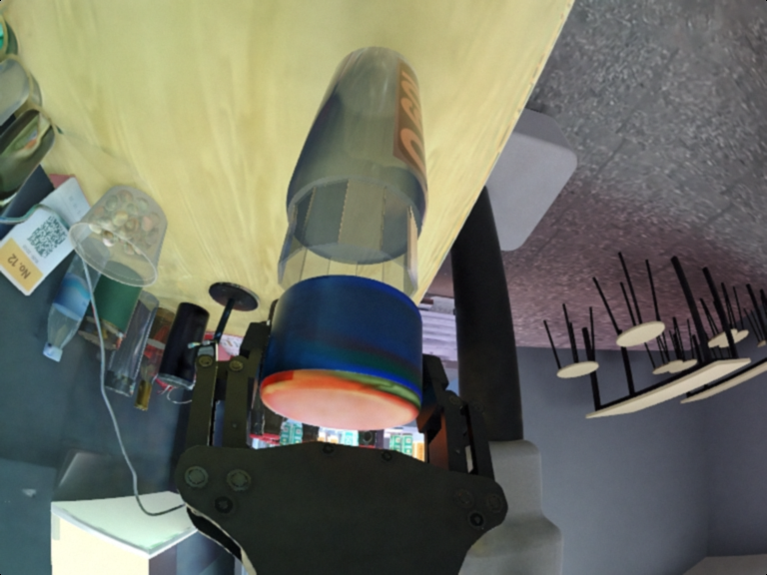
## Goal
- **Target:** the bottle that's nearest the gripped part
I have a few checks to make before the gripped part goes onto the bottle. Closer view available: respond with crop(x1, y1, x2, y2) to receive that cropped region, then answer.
crop(220, 170, 550, 500)
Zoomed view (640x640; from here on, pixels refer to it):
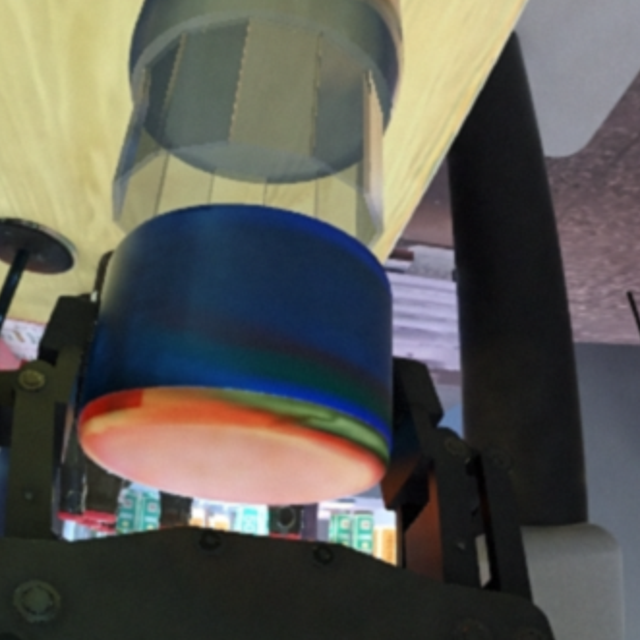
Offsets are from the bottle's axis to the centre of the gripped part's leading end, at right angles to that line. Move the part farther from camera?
No
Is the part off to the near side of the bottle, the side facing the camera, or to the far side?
far
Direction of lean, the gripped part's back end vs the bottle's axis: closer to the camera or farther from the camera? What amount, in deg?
Closer, 7 degrees
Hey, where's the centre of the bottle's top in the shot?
(244, 227)
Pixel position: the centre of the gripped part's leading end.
(248, 293)
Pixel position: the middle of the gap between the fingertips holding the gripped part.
(239, 355)
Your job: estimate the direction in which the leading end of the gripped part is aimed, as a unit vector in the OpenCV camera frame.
[0.03, -0.79, 0.61]
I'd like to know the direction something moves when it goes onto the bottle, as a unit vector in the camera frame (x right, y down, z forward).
[0.05, -0.86, 0.51]
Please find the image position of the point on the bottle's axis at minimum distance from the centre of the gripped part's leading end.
(241, 258)
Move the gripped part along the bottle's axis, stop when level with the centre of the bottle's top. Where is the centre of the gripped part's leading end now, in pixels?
(251, 264)
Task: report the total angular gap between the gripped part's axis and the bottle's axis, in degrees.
7 degrees
